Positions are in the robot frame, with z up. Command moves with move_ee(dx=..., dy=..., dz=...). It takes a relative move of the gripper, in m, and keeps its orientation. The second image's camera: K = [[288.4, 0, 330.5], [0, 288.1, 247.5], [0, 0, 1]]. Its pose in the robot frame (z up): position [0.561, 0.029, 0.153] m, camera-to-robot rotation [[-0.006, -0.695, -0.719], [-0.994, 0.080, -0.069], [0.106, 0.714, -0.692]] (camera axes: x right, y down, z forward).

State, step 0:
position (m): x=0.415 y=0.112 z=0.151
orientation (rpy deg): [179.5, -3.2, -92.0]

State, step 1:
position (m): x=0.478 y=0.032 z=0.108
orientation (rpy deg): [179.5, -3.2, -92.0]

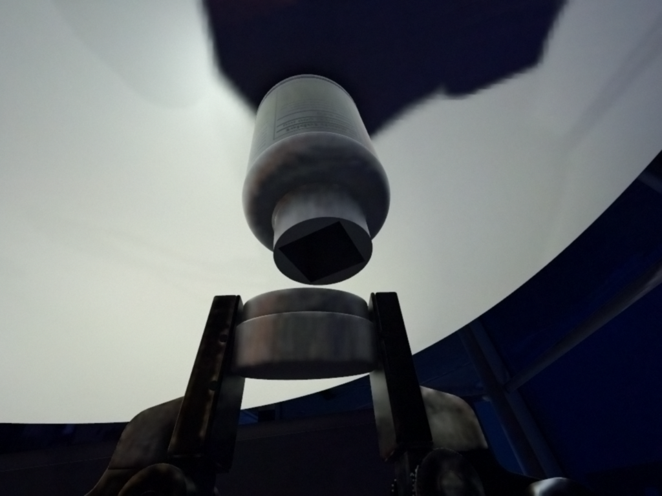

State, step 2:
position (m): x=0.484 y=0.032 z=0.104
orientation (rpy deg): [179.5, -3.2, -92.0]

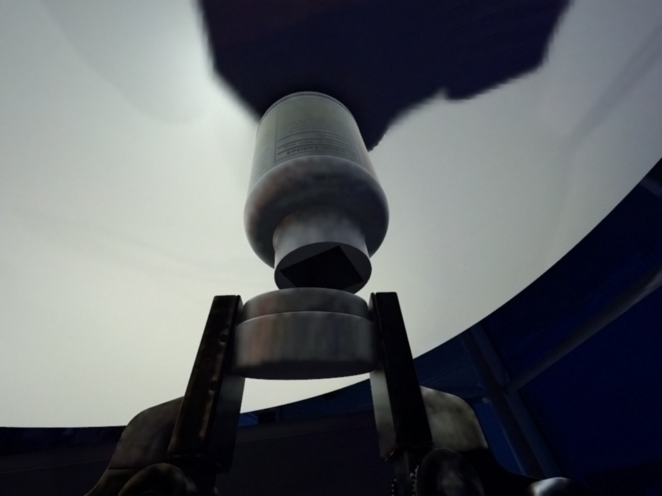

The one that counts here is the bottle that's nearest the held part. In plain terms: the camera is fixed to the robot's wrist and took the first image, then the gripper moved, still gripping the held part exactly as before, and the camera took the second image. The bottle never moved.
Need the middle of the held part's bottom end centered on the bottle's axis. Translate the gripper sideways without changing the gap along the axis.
move_ee(dx=0.000, dy=-0.006, dz=0.000)
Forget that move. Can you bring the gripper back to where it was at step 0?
move_ee(dx=-0.069, dy=0.080, dz=0.047)
